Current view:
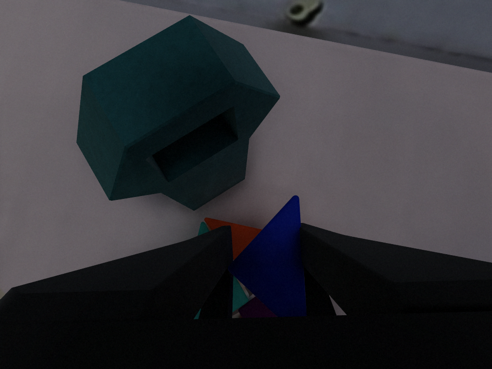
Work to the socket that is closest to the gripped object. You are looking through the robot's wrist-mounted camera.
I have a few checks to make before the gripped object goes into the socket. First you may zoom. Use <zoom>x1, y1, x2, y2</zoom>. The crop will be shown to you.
<zoom>120, 30, 400, 310</zoom>
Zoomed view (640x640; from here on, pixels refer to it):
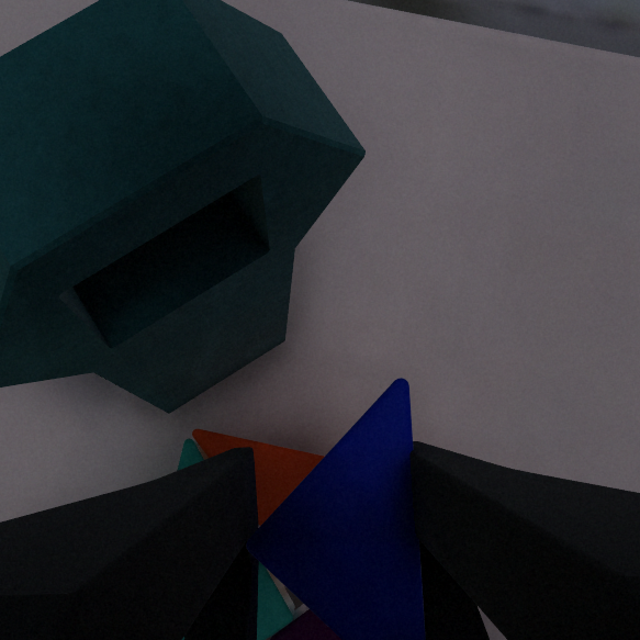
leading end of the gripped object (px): (323, 470)
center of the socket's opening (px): (177, 270)
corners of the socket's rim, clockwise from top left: (57, 295), (260, 173), (269, 251), (111, 349)
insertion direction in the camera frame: [-0.54, -0.82, 0.19]
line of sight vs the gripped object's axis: 86 degrees
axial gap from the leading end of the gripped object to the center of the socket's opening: 33.6 mm
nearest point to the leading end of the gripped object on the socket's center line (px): (310, 477)
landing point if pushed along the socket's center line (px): (191, 267)

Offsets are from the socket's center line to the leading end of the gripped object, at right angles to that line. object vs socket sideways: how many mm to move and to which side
1.9 mm, left

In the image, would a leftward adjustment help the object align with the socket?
Yes

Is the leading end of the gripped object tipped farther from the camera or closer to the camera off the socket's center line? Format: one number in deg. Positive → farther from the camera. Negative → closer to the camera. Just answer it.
+1

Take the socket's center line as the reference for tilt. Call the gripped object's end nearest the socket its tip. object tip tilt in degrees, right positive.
-14

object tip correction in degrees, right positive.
14

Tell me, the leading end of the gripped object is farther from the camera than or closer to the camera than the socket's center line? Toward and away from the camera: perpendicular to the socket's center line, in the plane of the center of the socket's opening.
farther

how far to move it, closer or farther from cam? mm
closer, 1.9 mm

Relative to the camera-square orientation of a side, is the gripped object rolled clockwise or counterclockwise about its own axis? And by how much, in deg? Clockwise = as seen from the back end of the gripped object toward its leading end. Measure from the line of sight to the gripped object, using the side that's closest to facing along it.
4 degrees clockwise

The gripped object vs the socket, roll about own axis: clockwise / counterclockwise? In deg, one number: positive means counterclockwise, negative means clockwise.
0
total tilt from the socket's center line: 15 degrees
